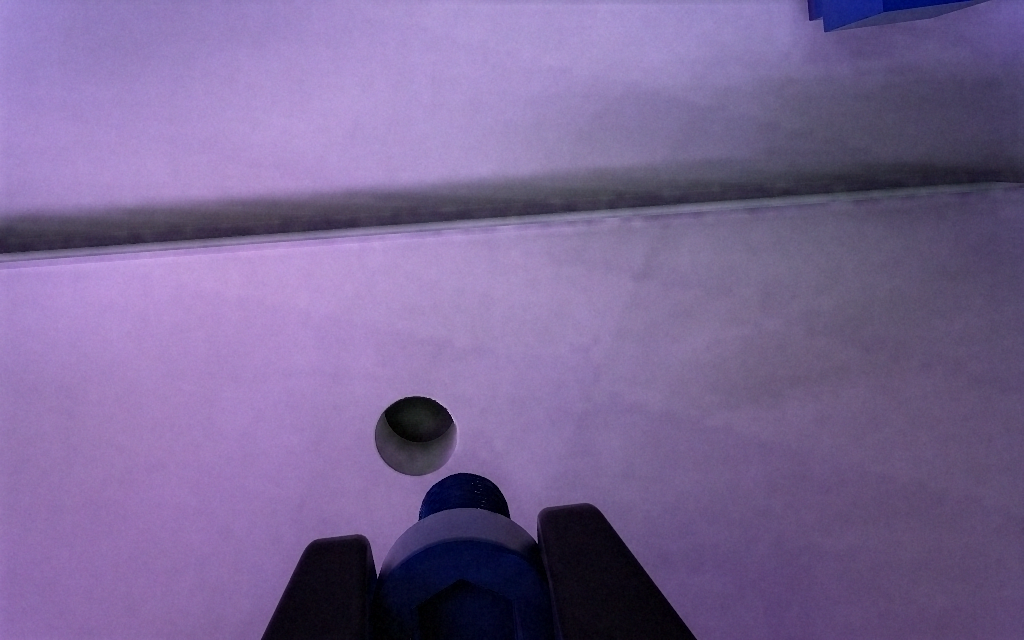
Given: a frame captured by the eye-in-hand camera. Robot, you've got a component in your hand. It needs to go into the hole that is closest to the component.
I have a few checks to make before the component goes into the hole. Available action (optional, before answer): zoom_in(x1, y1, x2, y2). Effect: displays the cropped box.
zoom_in(250, 270, 620, 640)
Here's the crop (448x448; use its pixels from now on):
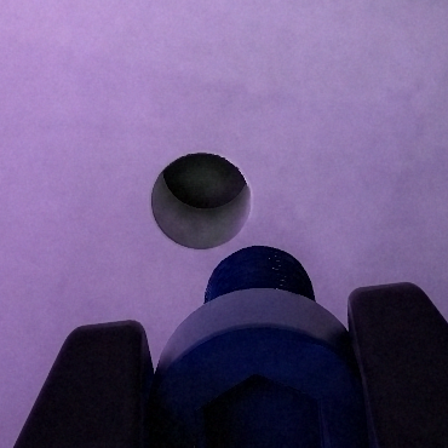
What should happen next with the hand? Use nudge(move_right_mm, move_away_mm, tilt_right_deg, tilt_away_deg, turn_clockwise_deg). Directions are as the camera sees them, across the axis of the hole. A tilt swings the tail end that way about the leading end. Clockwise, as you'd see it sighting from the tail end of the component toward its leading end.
nudge(-5.2, -1.3, 1, 4, 0)
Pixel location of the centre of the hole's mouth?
(201, 201)
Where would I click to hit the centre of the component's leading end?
(259, 297)
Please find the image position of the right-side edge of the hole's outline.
(250, 203)
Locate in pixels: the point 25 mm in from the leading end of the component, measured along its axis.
(256, 413)
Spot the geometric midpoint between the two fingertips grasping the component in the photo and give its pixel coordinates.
(234, 356)
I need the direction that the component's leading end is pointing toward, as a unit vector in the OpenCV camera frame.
[-0.04, -0.08, 1.00]
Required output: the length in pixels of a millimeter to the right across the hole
10.9
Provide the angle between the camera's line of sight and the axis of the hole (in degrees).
15°
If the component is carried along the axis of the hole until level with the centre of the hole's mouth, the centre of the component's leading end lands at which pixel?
(256, 217)
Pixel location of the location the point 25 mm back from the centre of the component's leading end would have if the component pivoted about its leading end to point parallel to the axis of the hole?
(264, 444)
